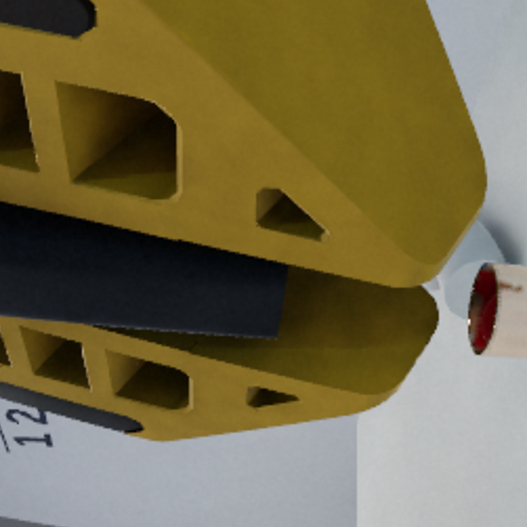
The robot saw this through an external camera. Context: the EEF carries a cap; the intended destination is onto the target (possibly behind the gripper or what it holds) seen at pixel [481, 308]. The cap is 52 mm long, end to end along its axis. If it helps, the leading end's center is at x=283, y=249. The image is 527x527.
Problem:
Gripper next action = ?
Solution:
Swing the cap's rear end 2.6° toward the top of the picture, pivoting on its leading end. Shift the cap 3.6 mm toward the bottom of the picture and 5.2 mm toward the viewer. Then push it straight on.
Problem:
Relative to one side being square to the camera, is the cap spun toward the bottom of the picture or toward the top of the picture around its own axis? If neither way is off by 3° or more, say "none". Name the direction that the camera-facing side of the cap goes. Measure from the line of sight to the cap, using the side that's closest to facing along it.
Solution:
Up
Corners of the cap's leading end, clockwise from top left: x=292, y=144, x=288, y=269, x=275, y=349, x=279, y=233
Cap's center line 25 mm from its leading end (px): x=38, y=230
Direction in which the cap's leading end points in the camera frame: [0.99, 0.08, 0.11]
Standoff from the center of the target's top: 19.4 mm
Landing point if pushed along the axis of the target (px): x=470, y=271
